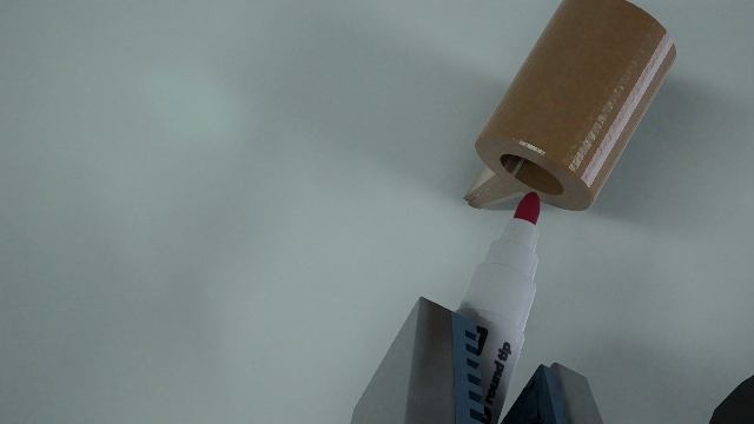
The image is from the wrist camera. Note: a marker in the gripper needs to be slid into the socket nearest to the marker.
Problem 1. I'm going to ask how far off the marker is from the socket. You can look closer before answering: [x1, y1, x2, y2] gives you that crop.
[400, 144, 680, 424]
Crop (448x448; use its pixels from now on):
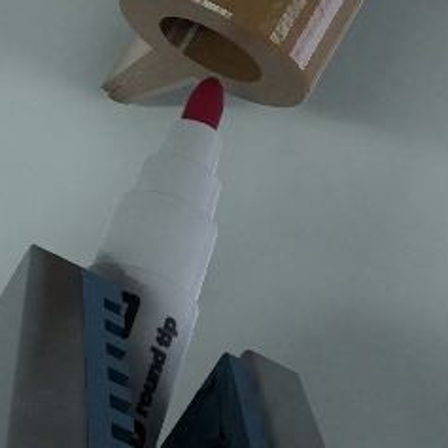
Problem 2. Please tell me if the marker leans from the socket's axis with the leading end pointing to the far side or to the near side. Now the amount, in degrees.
Far side, 14°
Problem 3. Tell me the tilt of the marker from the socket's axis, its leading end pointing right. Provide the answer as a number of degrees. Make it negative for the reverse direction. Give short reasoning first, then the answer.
Leading end at (214, 79)
30 mm back along its center line: (131, 318)
If it were straight, that would be at (77, 308)
The difference has a component of 49.7 px right
At about 9.71 px/mm, that's 49.7 / 9.71 = 5.1 mm
Its back end leans asin(5.1 / 30) = 10° that way, so its leading end points left
Answer: -10
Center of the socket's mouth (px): (209, 49)
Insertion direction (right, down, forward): [0.53, -0.83, 0.19]
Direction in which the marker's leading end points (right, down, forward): [0.37, -0.83, 0.43]
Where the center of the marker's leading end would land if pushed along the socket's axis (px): (226, 58)
